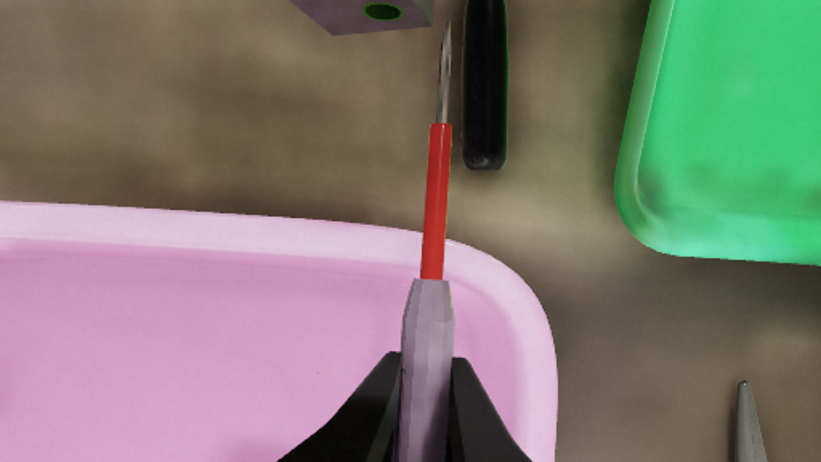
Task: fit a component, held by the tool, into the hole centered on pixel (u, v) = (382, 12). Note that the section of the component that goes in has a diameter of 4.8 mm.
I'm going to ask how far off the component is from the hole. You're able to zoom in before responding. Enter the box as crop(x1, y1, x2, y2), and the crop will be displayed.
crop(310, 0, 590, 280)
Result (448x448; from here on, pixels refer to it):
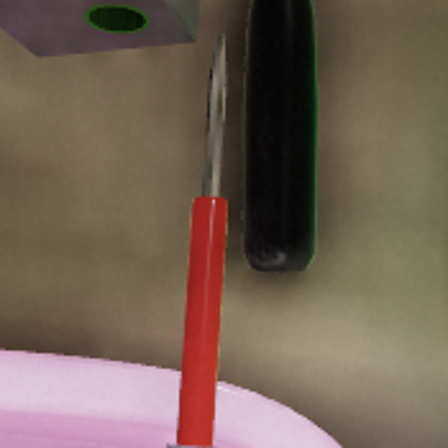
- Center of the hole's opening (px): (116, 19)
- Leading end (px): (220, 36)
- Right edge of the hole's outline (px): (145, 21)
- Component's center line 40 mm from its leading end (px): (201, 337)
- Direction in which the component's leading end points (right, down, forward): [0.07, -1.00, 0.05]
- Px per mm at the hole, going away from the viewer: 3.4
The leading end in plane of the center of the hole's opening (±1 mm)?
Yes
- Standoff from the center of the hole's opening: 0.0 mm
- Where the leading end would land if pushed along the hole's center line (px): (220, 35)
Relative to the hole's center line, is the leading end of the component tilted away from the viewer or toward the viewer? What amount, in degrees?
Away, 1°
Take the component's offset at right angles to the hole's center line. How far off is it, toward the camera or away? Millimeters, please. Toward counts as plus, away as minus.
-2.9 mm
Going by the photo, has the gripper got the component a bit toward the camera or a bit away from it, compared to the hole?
A bit away from the camera, 2.9 mm.
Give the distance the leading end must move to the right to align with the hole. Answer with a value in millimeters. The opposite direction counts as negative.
-13.6
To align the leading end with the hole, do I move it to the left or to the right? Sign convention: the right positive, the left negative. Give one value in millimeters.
-13.6
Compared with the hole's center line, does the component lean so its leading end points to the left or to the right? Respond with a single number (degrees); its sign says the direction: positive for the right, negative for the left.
1
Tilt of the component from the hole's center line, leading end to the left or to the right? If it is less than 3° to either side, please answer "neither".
neither
